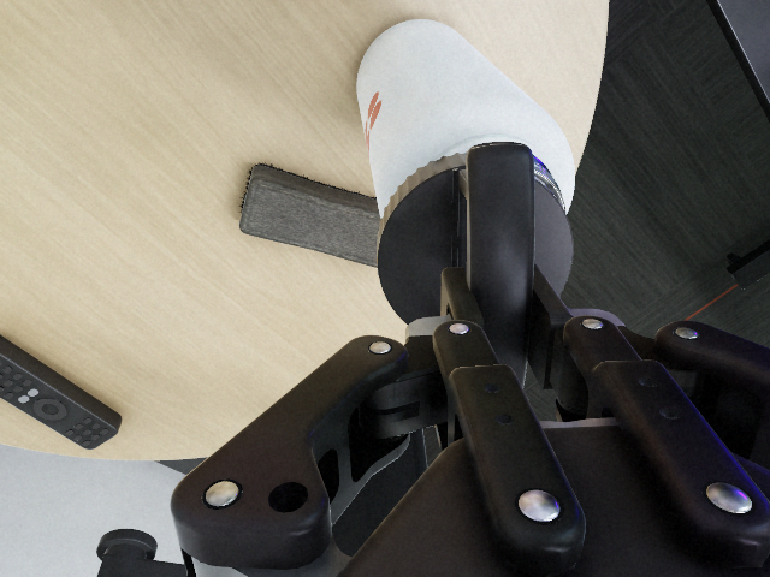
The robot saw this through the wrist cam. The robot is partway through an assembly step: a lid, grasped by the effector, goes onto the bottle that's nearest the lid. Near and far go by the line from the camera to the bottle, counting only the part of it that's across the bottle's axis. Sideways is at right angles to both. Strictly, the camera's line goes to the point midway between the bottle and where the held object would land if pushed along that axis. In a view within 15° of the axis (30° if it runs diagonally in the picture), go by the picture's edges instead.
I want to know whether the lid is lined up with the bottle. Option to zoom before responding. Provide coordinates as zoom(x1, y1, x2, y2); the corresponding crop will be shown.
zoom(290, 90, 620, 420)
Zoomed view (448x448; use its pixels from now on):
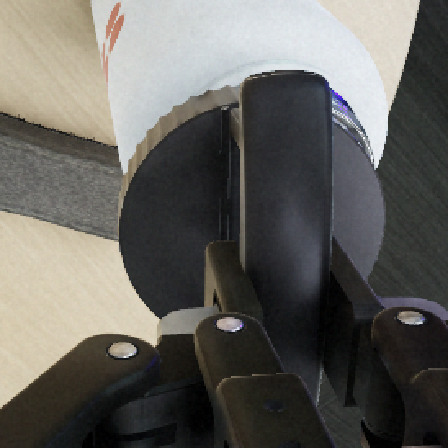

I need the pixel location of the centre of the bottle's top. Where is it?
(281, 192)

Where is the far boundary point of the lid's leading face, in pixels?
(288, 300)

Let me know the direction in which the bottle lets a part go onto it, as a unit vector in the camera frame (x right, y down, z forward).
[-0.09, -0.56, 0.82]

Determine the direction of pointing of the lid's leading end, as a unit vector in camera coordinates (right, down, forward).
[-0.01, -0.42, 0.91]

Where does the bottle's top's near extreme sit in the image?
(244, 113)

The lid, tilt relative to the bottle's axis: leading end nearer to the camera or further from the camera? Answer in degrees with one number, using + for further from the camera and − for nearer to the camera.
10

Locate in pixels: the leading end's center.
(240, 205)

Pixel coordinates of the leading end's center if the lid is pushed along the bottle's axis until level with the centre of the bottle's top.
(230, 184)

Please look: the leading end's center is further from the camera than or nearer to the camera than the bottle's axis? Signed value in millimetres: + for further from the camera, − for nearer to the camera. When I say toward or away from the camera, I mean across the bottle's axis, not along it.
-11

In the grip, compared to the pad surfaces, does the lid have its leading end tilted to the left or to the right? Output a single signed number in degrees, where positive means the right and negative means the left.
0

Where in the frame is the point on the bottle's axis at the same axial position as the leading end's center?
(293, 213)

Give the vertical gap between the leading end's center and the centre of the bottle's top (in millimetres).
13 mm

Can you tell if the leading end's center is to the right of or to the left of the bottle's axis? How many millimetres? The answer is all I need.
left, 12 mm

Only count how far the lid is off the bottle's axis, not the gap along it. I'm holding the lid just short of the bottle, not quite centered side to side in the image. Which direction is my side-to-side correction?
Rightward.

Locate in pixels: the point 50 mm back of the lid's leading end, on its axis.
(273, 284)
